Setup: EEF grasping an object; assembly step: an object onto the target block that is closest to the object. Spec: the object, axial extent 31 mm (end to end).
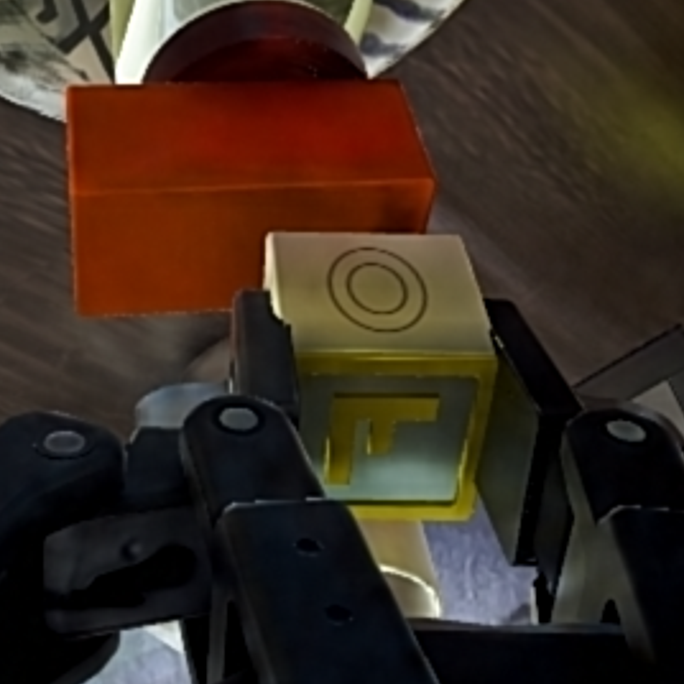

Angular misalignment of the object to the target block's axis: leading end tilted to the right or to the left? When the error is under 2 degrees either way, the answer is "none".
Right

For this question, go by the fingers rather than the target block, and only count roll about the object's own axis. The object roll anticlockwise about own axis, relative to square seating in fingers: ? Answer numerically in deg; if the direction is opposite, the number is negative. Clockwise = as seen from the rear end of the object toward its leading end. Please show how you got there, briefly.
Across its leading end, its midline runs from [261, 308] to [449, 311]
Square in the fingers, that would run from [261, 306] to [448, 313]
So it's rolled about 1° anticlockwise
=> +1

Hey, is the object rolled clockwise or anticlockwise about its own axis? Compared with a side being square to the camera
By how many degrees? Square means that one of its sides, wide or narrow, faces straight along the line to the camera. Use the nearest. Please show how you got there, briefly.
Across its leading end, its midline runs from [261, 308] to [449, 311]
Square to the camera, that would run from [263, 326] to [449, 293]
So it's rolled about 14° clockwise
=> 14 degrees clockwise

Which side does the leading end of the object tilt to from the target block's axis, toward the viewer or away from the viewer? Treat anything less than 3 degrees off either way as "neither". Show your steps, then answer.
Leading end at [355, 310]
30 mm back along its center line: [379, 439]
If it were straight, that would be at [398, 465]
The difference has a component of 25.9 px toward the viewer
At about 4.18 px/mm, that's 25.9 / 4.18 = 6.2 mm
Its rear end leans asin(6.2 / 30) = 12° that way, so its leading end points away from the viewer
=> Away
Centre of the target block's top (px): [252, 253]
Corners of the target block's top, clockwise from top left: [69, 194], [441, 180], [410, 304], [75, 321]
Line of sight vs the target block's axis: 45 degrees
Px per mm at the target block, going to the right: 6.0
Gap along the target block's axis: 17.3 mm
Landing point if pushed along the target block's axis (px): [335, 235]
